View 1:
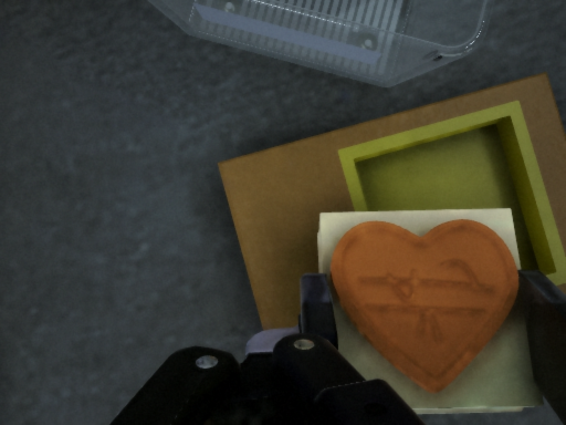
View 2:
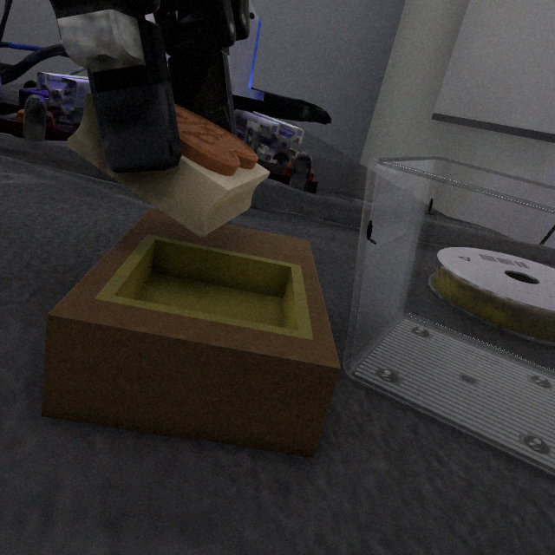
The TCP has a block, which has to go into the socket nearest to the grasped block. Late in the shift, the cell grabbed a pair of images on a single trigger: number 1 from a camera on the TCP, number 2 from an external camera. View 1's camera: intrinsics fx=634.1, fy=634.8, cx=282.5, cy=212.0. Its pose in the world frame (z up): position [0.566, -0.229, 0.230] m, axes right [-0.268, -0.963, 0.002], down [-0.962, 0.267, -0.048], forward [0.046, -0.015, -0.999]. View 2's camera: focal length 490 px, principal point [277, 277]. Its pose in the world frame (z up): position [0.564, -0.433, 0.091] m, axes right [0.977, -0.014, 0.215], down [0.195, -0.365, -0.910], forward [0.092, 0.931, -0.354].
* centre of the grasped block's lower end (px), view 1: [413, 318]
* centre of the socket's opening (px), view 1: [454, 215]
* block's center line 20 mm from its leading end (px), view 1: [427, 300]
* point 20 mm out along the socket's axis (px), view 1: [473, 212]
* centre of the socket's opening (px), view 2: [217, 278]
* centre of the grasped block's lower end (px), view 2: [168, 181]
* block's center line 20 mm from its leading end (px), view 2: [194, 131]
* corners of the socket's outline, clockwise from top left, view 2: [155, 239], [291, 266], [298, 330], [113, 295]
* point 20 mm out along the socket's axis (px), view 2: [228, 220]
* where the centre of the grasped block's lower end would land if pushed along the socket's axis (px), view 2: [160, 241]
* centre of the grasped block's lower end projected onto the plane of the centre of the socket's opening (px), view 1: [398, 309]

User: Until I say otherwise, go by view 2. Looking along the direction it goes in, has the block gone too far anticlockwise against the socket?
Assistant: No

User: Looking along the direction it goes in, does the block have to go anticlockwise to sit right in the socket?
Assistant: Yes

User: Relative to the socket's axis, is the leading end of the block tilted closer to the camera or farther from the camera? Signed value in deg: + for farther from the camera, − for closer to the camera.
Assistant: 7

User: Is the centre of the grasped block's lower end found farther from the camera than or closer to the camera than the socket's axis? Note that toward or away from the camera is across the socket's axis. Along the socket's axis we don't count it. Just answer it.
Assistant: farther

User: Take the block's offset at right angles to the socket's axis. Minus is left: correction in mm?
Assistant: 21.1 mm

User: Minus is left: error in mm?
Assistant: -21.1 mm

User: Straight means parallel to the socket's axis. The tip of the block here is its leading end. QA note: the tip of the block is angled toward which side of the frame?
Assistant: Left

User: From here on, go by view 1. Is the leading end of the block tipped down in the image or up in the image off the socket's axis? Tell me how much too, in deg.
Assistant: down, 19°

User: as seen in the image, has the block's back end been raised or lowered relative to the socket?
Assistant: it's been raised.
